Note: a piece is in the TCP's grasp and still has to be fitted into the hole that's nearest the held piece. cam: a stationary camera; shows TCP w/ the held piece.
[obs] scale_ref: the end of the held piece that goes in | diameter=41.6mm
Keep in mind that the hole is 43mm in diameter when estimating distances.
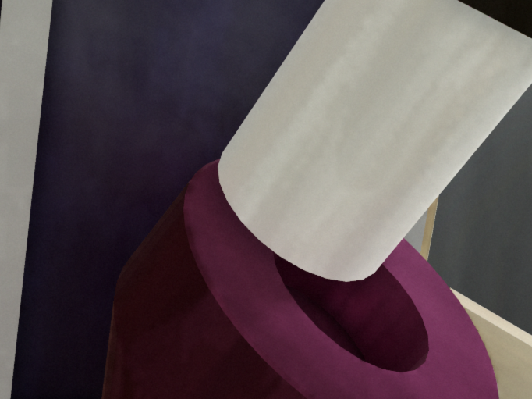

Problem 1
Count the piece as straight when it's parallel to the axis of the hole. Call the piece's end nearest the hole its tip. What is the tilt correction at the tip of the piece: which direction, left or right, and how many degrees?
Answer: Left, 3°
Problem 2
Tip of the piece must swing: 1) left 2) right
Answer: 1
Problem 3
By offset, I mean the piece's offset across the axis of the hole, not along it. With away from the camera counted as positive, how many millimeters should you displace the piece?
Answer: -1.1 mm
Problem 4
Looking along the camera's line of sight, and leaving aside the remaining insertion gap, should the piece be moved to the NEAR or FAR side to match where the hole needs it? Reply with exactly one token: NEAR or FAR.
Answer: NEAR
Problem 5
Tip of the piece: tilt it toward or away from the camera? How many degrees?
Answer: Toward, 5°
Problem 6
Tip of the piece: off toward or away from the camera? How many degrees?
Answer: Away, 5°
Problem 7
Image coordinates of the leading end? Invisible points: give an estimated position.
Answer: (301,209)
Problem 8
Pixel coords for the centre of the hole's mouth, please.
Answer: (352,293)
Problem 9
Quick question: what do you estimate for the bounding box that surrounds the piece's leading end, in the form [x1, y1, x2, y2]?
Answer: [217, 141, 380, 282]
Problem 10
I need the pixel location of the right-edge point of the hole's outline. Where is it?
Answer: (427,359)
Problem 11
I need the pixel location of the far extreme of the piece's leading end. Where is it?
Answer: (333,177)
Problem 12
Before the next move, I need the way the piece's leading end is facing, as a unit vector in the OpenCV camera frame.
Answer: [-0.55, 0.68, 0.47]
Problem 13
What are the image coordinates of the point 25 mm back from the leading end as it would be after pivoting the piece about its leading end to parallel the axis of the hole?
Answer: (372,125)
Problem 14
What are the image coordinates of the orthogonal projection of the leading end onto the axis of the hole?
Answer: (370,273)
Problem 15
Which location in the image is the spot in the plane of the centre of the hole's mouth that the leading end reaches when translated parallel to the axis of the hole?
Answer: (284,229)
